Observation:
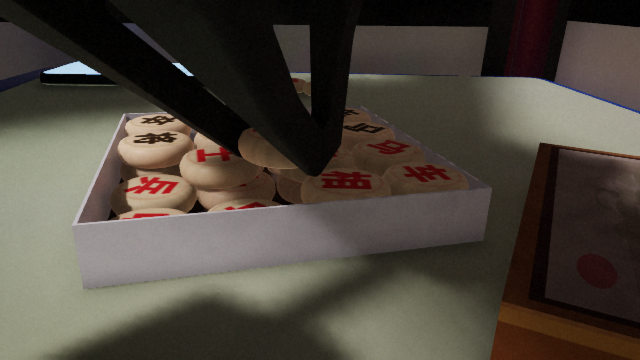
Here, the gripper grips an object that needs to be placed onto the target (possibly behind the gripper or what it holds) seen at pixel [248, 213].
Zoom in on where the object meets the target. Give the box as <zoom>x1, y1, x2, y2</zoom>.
<zoom>170, 80, 390, 300</zoom>
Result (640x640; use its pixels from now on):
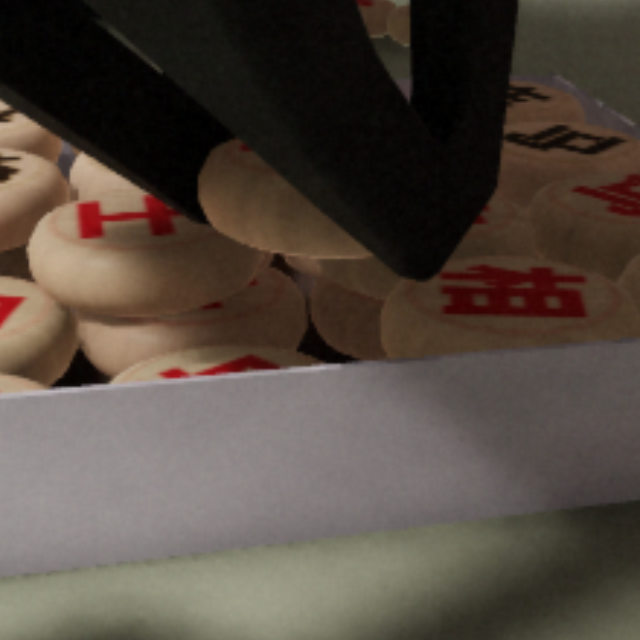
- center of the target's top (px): [227, 387]
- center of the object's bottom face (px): [331, 225]
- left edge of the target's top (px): [97, 390]
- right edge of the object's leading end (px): [453, 226]
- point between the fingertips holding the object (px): [343, 208]
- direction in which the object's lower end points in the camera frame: [-0.04, 0.94, 0.34]
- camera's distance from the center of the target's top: 13.8 cm
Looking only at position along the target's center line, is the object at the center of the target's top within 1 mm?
no
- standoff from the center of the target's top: 13 mm
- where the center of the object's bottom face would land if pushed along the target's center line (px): [331, 343]
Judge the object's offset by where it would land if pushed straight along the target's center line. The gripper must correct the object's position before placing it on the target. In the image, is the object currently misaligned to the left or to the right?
To the right
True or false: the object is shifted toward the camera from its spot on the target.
False
